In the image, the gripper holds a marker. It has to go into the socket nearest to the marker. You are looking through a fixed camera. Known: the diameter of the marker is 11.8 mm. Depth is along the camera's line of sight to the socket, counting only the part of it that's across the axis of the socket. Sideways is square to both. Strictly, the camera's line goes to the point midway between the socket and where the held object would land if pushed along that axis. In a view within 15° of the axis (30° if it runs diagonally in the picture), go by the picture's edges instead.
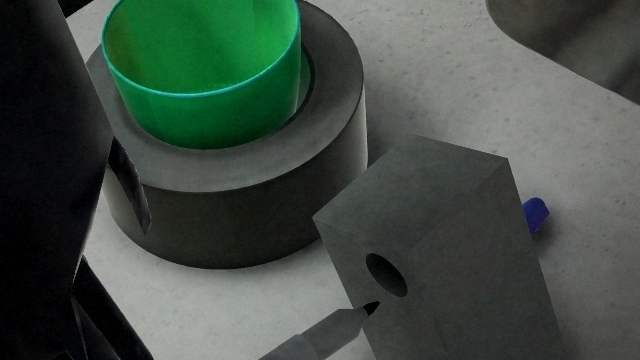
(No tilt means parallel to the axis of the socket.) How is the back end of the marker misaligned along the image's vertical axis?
Tilted up

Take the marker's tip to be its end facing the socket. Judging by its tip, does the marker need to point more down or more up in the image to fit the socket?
up

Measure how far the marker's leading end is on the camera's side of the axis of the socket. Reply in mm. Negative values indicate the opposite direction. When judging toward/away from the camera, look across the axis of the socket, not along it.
-7.9

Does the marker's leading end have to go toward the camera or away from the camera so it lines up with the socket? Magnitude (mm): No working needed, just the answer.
toward, 7.9 mm

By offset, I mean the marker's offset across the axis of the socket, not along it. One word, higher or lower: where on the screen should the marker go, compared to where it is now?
higher

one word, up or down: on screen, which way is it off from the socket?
down

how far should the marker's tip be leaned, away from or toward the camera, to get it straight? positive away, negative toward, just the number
-6°

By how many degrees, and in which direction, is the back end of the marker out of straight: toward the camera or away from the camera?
6°, toward the camera

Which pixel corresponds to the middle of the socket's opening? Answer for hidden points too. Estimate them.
x=386, y=275

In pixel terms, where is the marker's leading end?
x=379, y=301

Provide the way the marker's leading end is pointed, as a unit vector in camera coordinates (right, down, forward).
[0.75, -0.43, 0.50]

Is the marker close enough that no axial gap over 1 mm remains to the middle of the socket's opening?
no

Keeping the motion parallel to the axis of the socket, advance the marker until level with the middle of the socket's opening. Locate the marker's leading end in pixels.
x=388, y=292

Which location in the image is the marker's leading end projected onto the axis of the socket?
x=376, y=284

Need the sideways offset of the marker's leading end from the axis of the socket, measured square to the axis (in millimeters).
9.1 mm
